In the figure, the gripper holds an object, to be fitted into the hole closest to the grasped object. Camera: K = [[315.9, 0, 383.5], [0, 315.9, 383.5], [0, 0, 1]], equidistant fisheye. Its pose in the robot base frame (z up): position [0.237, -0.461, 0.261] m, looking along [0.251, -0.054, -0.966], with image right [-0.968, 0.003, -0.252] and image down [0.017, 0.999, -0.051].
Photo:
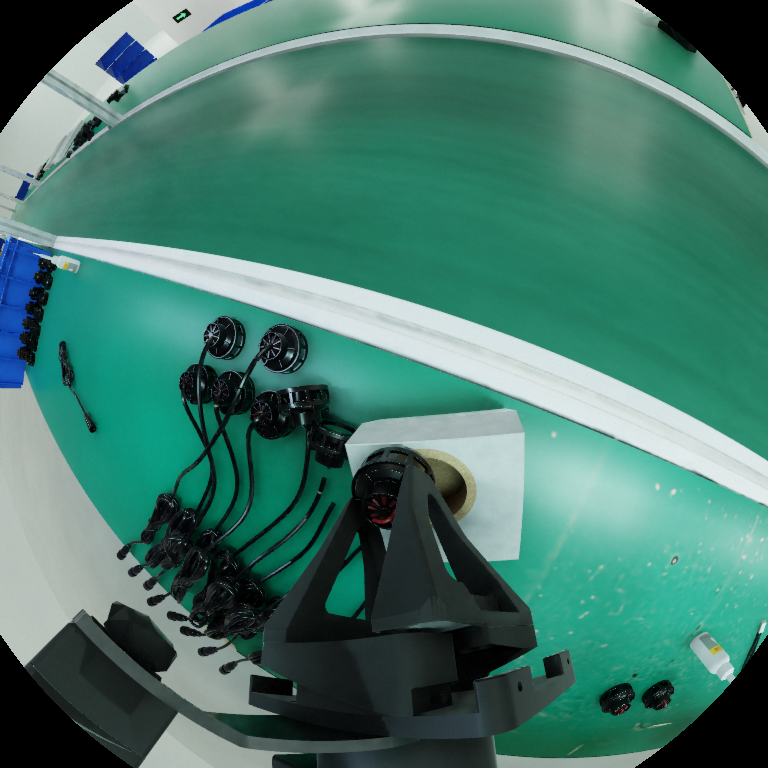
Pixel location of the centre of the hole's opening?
(427, 491)

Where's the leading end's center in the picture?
(397, 479)

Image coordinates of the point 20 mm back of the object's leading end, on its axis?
(387, 504)

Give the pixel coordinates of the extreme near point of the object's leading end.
(405, 448)

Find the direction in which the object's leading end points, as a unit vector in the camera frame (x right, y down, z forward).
[0.24, -0.30, 0.92]

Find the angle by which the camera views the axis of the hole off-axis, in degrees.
36 degrees

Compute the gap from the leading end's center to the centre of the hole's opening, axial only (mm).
2.6 mm

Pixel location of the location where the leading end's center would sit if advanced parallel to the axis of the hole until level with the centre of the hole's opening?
(398, 476)

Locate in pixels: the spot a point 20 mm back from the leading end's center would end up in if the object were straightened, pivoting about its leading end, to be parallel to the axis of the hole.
(387, 503)

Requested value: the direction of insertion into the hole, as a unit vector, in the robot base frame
[-0.02, -0.32, -0.95]

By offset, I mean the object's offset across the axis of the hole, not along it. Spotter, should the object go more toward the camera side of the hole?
No

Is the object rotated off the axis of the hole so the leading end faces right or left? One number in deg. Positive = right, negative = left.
-1

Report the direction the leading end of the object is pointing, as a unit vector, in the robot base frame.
[-0.01, -0.35, -0.94]

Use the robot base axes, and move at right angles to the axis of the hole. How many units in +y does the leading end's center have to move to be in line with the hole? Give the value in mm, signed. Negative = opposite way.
7.9

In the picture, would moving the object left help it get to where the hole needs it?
No

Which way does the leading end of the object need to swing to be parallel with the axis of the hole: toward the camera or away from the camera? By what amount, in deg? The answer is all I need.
Away, 1 degree

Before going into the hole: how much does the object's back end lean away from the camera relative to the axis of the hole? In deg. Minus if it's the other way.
1

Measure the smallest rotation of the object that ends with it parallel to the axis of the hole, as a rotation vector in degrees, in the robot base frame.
[1, 1, 0]
